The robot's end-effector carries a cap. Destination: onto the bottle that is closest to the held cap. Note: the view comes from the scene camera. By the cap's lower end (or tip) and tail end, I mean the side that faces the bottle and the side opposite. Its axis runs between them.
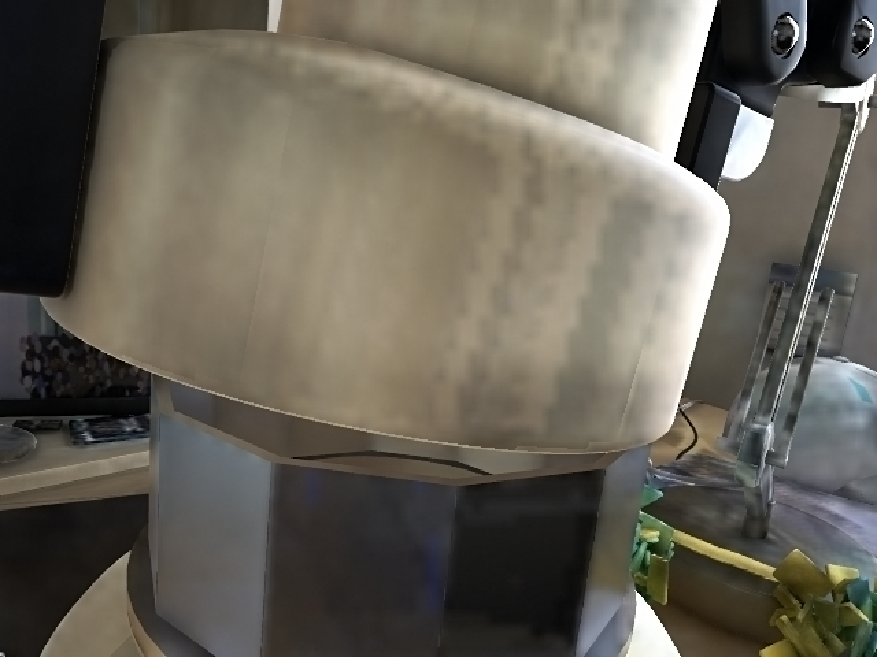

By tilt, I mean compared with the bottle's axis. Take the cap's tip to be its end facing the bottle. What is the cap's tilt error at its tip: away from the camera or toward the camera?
The tip is off by 3° toward the camera.
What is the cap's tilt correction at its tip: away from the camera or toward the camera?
The tip needs 3° away from the camera.
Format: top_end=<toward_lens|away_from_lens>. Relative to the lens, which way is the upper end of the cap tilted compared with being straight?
top_end=away_from_lens
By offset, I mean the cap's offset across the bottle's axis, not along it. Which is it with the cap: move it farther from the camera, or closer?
Move it farther from the camera, 6.7 mm.
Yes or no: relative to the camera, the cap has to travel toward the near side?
No
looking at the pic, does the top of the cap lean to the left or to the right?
right
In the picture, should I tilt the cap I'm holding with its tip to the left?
No
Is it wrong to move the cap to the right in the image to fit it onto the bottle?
No
